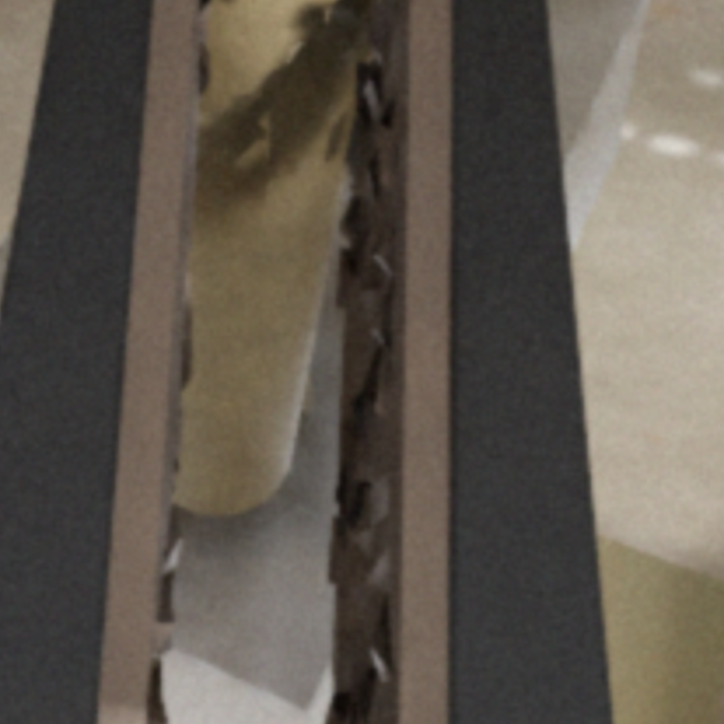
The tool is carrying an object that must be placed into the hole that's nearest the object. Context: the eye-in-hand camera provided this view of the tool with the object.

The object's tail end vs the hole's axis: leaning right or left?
Right
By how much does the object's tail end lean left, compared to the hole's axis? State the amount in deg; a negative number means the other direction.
-6
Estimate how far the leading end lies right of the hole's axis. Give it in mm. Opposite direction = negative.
-2
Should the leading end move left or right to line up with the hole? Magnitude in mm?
2 mm right
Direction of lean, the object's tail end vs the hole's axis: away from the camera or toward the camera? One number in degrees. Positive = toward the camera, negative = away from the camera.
-6
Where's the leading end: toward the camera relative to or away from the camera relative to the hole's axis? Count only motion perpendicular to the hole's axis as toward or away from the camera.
Toward
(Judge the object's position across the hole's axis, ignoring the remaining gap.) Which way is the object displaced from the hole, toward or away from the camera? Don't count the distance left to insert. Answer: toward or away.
toward
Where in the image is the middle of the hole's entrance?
[233, 388]
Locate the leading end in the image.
[215, 451]
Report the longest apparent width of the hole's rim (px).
155
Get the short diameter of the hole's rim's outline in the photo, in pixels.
144
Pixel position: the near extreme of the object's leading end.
[220, 521]
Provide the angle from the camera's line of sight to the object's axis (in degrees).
27
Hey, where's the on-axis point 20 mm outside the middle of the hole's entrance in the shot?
[226, 272]
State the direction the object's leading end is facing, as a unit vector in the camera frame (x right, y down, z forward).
[-0.04, 0.59, 0.81]
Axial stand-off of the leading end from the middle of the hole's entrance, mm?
5 mm
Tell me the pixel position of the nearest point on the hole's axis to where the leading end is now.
[232, 359]
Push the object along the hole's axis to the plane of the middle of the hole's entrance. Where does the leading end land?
[217, 479]
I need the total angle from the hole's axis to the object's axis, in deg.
9
